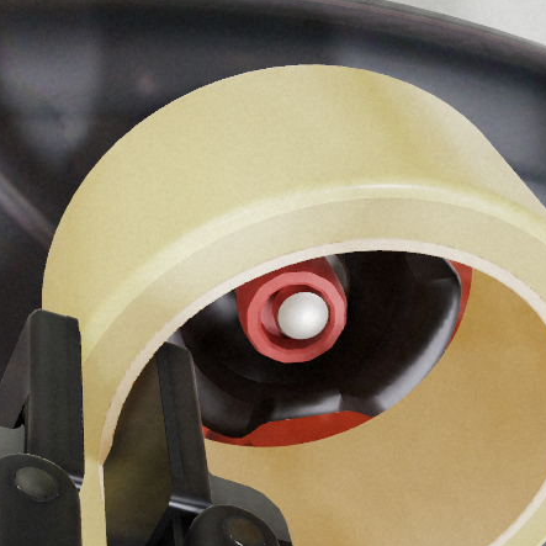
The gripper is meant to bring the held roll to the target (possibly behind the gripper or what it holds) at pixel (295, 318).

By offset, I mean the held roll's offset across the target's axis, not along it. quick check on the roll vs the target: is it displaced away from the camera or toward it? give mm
toward the camera, 10.2 mm
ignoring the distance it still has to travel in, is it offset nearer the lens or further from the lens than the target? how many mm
nearer the lens, 10.2 mm
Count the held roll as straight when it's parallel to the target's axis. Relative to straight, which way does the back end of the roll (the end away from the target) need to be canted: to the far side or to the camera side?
Camera side
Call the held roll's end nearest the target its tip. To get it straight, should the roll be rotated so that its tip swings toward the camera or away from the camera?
Away from the camera
